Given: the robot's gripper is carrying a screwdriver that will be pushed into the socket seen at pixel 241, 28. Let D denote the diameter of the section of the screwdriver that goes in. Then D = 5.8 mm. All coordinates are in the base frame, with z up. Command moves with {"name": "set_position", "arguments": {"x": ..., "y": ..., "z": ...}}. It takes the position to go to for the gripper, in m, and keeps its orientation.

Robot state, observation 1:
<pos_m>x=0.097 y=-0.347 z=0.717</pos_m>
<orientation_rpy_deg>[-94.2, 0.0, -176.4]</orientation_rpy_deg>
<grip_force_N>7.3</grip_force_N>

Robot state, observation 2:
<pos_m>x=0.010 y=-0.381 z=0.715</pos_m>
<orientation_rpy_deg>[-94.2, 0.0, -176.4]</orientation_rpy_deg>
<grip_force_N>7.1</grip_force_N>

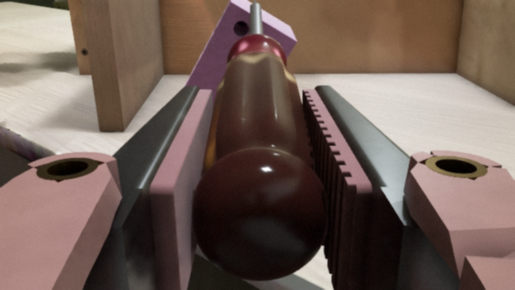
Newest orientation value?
[-94.2, 0.0, -176.4]
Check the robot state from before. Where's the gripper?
x=0.010 y=-0.381 z=0.715
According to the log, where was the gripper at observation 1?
x=0.097 y=-0.347 z=0.717
